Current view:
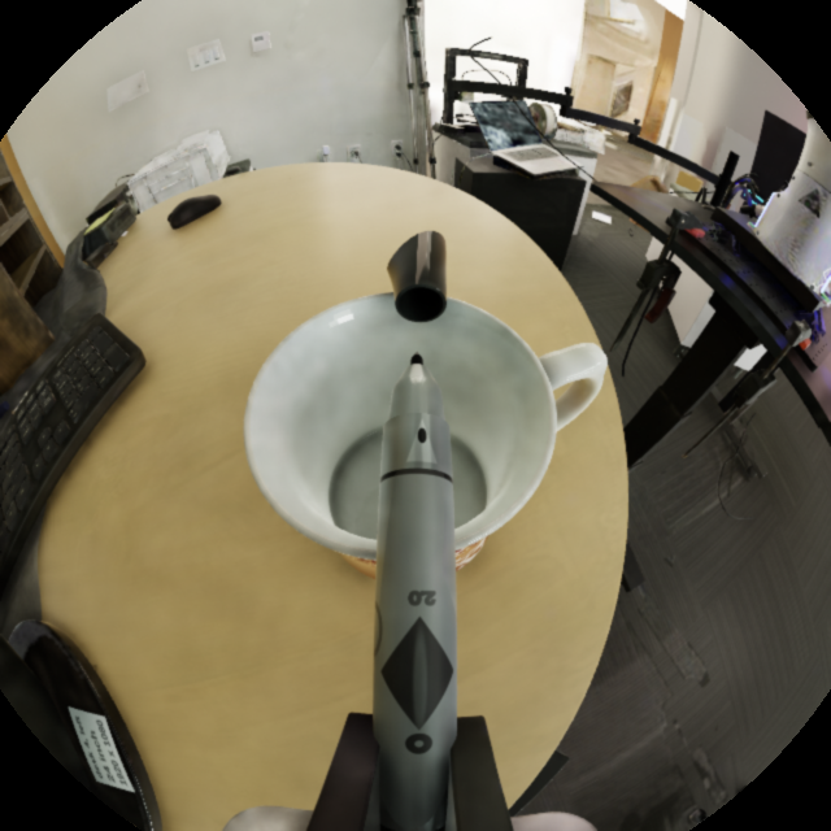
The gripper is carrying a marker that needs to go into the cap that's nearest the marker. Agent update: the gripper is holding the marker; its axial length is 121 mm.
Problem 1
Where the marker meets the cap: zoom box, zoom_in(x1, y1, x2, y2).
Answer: zoom_in(310, 250, 530, 470)
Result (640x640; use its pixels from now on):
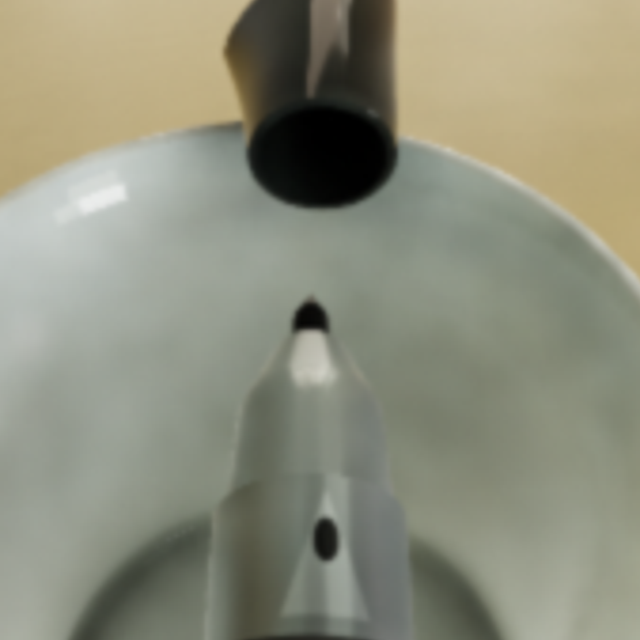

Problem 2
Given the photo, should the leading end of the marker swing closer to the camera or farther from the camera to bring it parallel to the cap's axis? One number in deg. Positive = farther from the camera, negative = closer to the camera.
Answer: -1

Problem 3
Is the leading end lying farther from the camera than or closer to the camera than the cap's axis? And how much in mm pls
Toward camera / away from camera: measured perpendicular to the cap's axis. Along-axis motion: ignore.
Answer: closer, 2.3 mm

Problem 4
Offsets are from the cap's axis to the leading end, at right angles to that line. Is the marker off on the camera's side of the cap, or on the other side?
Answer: the camera's side
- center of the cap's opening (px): (322,157)
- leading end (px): (311,293)
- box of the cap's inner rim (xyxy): [257, 106, 387, 203]
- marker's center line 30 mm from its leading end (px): (309,594)
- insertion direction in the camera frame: [0.03, -0.85, 0.52]
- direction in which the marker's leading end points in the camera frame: [0.01, -0.85, 0.53]
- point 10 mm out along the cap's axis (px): (320,220)
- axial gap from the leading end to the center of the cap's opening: 22.1 mm
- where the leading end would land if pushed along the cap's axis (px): (315,140)
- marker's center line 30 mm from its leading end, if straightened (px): (301,596)
